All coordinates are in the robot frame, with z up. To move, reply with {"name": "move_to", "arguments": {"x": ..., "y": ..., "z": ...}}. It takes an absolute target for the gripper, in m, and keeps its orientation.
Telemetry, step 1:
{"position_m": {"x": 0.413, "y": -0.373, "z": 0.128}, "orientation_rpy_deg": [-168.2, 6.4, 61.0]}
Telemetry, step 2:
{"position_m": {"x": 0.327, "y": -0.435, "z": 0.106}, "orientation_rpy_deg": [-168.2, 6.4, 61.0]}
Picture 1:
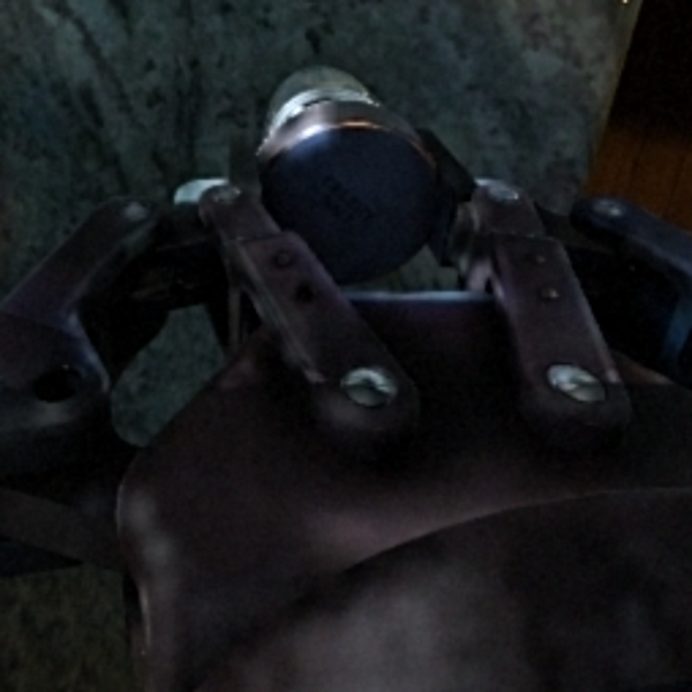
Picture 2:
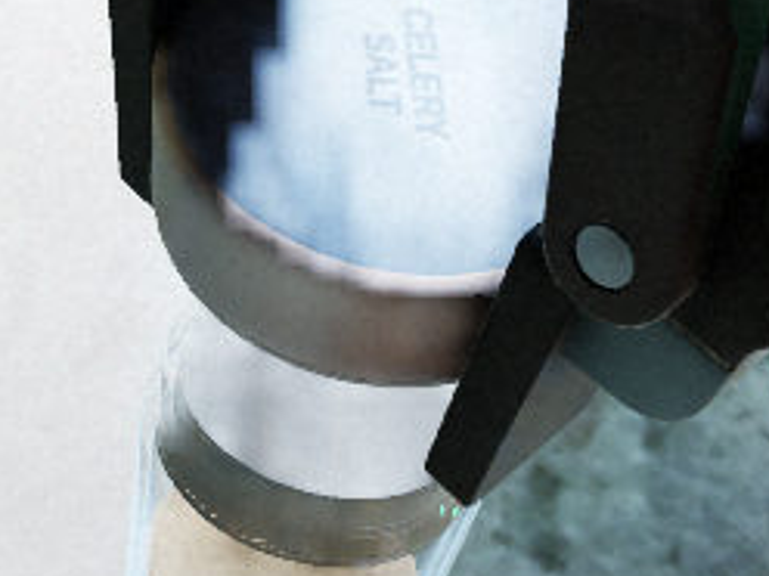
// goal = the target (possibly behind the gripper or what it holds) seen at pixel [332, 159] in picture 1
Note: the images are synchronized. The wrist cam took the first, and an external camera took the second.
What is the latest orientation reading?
[-168.2, 6.4, 61.0]
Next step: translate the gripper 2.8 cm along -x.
{"name": "move_to", "arguments": {"x": 0.299, "y": -0.435, "z": 0.106}}
